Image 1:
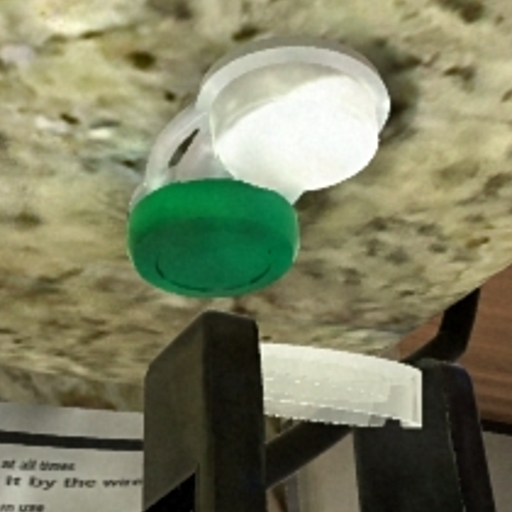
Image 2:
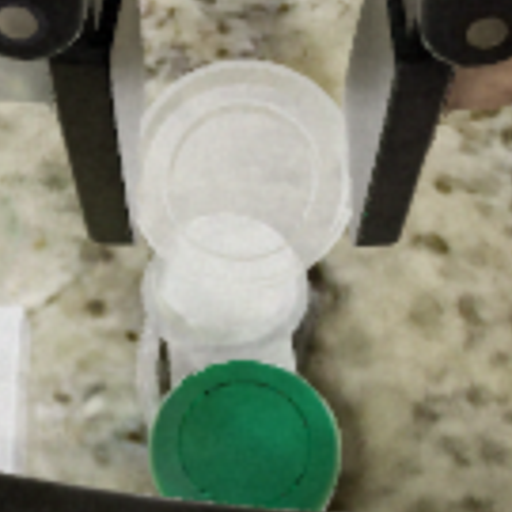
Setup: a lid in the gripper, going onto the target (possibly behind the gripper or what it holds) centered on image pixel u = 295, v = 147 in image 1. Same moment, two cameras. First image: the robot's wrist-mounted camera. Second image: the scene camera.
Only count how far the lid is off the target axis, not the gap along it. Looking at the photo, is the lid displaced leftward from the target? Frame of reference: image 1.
Yes
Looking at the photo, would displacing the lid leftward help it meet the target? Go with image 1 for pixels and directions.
No
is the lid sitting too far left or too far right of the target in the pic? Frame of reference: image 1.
too far left
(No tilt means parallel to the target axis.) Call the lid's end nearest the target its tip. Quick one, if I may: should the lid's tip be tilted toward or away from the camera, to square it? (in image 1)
Away
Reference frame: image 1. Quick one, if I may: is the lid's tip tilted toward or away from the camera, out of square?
Toward
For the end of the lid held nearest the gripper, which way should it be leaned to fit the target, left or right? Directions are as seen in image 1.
right
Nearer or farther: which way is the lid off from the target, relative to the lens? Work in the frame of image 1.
Farther
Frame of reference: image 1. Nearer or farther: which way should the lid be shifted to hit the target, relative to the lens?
Nearer
